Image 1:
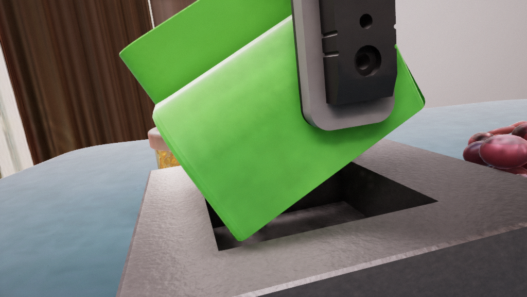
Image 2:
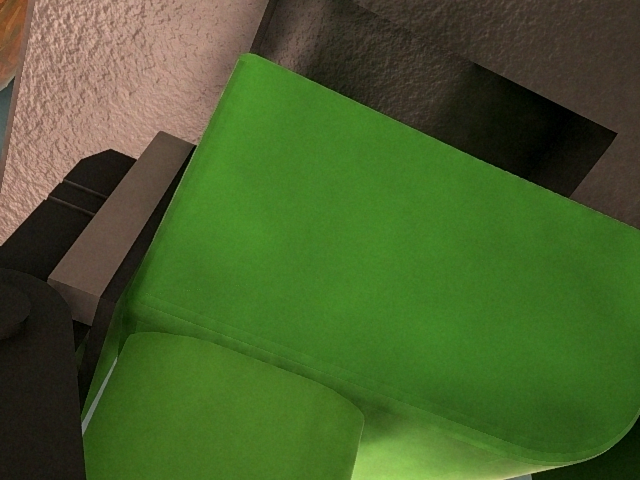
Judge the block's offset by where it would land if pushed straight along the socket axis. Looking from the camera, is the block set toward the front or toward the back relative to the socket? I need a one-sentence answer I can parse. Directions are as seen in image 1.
It is set toward the front.

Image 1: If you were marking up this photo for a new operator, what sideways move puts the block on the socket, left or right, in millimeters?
Left, 0.9 mm

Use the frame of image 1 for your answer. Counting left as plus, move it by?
0.9 mm

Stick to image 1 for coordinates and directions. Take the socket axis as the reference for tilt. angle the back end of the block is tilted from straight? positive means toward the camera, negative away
+10°

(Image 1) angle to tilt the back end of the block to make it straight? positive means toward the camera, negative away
-10°

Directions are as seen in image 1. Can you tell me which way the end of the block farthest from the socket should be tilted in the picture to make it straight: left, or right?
Right

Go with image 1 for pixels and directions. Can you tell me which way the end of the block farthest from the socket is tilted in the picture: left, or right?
Left
